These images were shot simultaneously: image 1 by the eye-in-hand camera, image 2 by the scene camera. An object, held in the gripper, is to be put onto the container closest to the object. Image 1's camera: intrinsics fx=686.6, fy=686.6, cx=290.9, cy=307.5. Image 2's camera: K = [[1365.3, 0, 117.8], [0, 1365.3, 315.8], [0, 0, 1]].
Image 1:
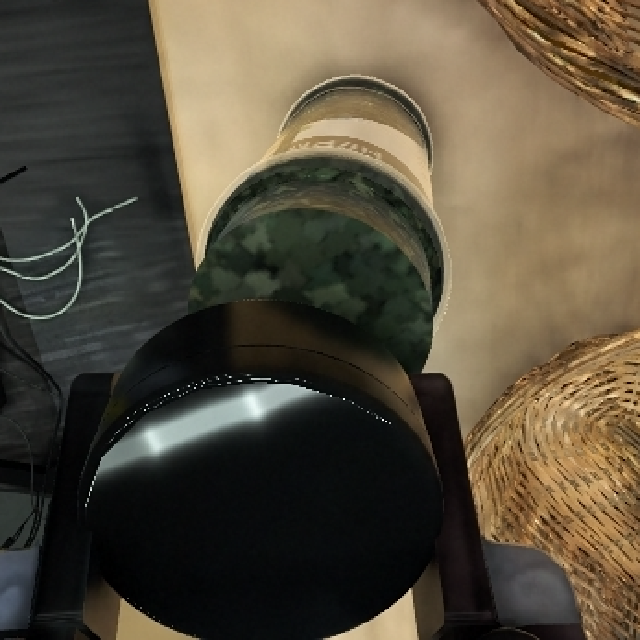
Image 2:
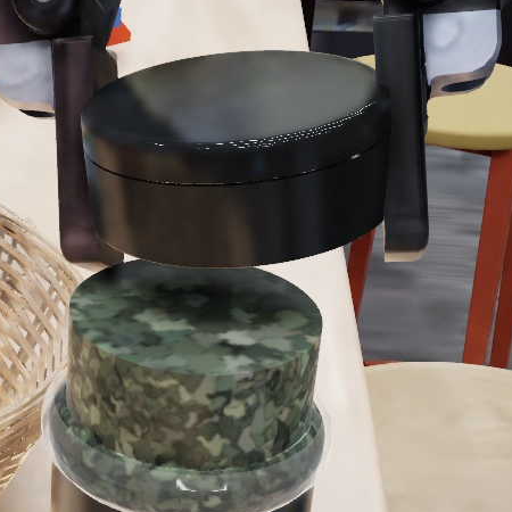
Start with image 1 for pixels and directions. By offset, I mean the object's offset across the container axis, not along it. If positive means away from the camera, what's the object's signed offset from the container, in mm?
+14.3 mm
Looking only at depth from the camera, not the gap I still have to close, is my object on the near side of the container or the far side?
It's on the far side.
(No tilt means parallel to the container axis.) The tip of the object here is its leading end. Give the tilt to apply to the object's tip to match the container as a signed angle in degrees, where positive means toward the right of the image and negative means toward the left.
+9°
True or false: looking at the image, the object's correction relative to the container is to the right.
True
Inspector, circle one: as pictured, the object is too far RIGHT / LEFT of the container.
Left
